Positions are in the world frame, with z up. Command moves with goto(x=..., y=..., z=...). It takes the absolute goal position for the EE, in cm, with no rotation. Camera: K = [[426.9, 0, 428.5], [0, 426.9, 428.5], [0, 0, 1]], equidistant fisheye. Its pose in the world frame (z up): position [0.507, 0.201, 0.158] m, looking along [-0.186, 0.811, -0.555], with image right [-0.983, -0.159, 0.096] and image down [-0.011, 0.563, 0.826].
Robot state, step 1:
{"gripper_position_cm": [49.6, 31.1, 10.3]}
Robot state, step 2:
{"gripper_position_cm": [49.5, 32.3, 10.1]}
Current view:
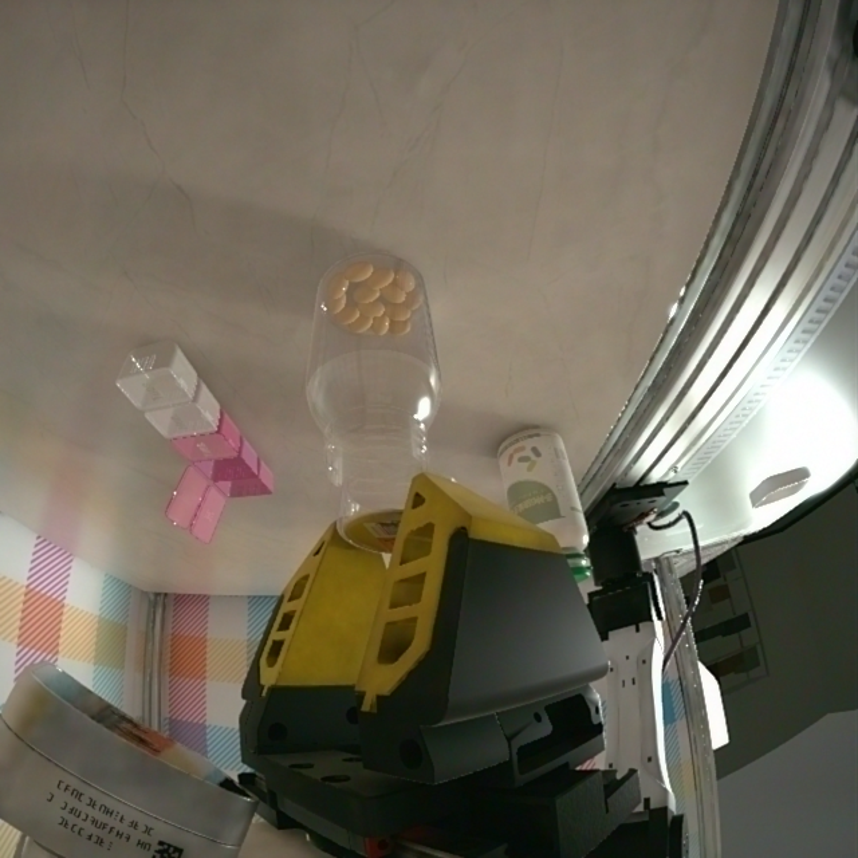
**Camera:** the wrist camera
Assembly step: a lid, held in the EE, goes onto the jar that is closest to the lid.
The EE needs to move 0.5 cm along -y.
goto(x=49.5, y=31.8, z=10.1)

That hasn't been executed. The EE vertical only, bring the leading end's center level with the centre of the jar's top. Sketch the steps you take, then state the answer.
Now at [49.5, 32.3, 10.1]
Move by [0.0, 0.0, -0.6]
x: 49.5 + 0.0 = 49.5
y: 32.3 + 0.0 = 32.3
z: 10.1 - 0.6 = 9.5
=> goto(x=49.5, y=32.3, z=9.5)

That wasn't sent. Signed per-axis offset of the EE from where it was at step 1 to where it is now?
[-0.1, 1.2, -0.2]
